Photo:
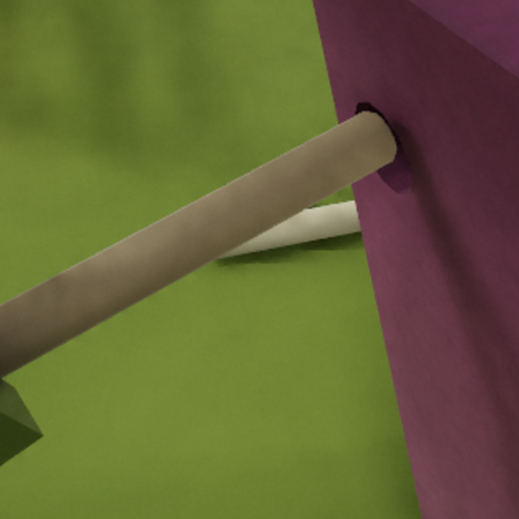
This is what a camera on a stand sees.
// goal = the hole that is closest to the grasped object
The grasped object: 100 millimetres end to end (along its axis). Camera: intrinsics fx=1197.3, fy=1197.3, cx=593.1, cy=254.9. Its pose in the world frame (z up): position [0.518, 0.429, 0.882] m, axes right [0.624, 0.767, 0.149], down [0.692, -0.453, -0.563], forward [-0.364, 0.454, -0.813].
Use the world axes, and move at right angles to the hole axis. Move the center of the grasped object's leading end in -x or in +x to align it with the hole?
-x
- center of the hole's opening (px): (382, 148)
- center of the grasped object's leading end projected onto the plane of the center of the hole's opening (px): (398, 126)
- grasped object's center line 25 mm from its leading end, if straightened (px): (57, 289)
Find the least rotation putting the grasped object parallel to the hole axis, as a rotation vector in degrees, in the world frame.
[-5, 0, 0]
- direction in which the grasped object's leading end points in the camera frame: [0.78, -0.50, 0.38]
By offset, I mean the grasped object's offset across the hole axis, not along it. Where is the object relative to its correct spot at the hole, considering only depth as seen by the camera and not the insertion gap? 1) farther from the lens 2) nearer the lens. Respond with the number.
2
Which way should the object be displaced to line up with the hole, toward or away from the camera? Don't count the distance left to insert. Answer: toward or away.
away
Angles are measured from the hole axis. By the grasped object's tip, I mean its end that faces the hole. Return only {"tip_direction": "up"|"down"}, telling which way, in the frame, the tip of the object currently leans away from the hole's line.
{"tip_direction": "up"}
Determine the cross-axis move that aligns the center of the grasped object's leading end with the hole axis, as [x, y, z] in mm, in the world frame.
[-2.0, 0.0, -4.7]
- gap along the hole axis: 1 mm
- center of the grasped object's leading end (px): (384, 132)
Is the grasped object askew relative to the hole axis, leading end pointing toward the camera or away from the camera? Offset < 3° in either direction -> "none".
toward
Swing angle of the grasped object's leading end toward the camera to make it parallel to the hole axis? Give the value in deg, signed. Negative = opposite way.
-4
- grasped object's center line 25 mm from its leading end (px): (65, 306)
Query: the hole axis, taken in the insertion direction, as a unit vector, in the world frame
[0.00, 1.00, 0.00]
